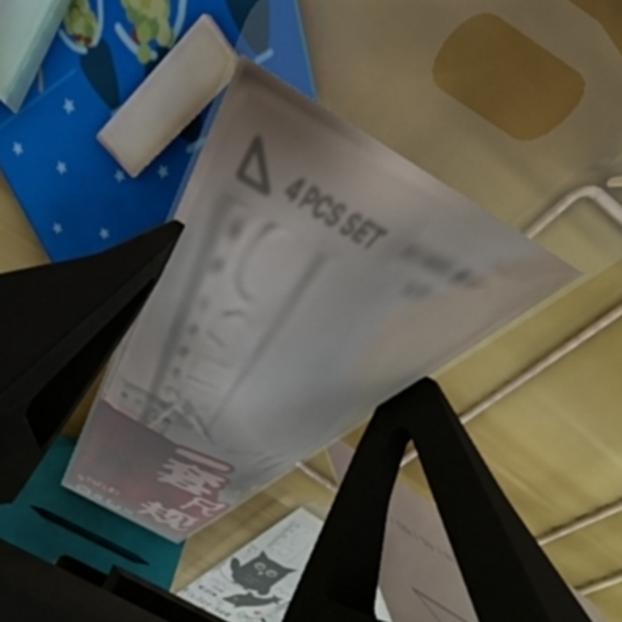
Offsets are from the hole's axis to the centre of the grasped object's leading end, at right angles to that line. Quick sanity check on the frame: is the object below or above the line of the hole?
Above
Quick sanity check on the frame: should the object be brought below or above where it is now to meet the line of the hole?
Below
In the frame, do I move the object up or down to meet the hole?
down
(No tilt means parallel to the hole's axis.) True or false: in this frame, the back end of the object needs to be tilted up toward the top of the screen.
False
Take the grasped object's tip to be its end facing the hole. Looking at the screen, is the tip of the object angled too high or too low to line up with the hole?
Too low
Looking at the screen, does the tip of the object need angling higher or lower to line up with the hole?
Higher
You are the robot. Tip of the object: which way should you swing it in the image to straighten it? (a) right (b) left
a
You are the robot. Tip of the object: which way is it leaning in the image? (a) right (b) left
b
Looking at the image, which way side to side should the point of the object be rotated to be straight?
Right
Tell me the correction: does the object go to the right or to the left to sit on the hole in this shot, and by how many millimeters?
To the left, 15.7 millimeters
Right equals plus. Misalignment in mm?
15.7 mm
